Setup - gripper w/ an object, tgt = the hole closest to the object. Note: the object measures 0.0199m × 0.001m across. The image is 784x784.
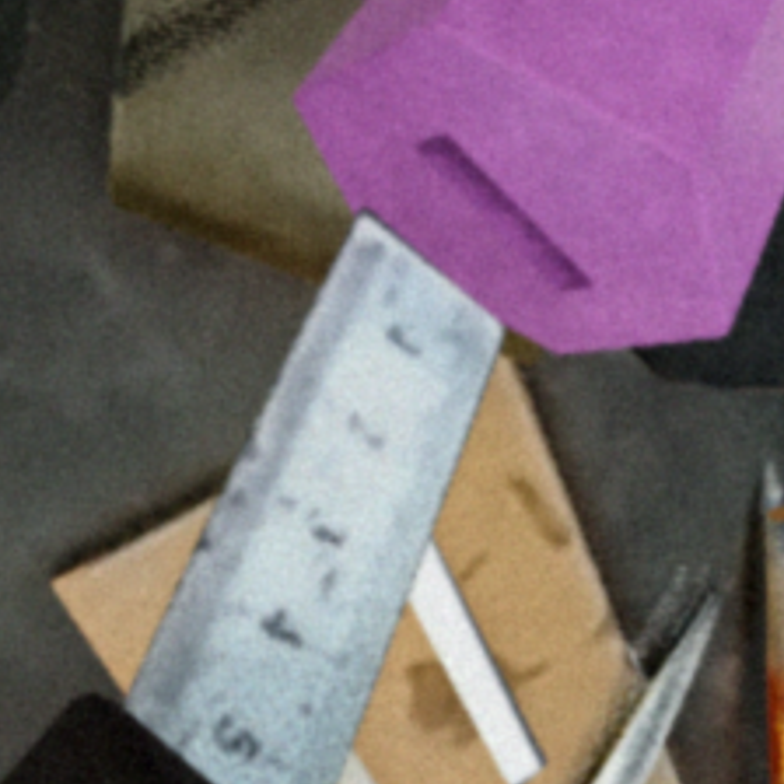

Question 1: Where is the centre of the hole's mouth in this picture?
(506, 217)
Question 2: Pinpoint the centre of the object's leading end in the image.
(437, 265)
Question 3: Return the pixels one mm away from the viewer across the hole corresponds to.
4.8
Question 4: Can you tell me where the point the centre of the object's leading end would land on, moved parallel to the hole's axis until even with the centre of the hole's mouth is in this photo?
(485, 186)
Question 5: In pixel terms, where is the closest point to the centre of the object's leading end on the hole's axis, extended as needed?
(460, 296)
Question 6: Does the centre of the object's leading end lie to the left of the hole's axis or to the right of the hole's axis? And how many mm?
left, 4 mm
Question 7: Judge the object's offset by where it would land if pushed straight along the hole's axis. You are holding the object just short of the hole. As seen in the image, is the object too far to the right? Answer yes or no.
No
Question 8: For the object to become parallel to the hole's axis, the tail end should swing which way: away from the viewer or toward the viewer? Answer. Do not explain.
away
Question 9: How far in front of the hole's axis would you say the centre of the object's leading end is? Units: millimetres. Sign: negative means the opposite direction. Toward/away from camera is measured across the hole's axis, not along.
3
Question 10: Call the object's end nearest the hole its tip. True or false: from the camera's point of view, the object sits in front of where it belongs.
True
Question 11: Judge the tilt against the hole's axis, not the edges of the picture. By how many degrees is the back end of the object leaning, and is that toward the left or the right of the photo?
6°, toward the right.
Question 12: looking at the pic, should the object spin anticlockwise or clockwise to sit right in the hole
clockwise
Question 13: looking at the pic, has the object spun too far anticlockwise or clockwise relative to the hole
anticlockwise
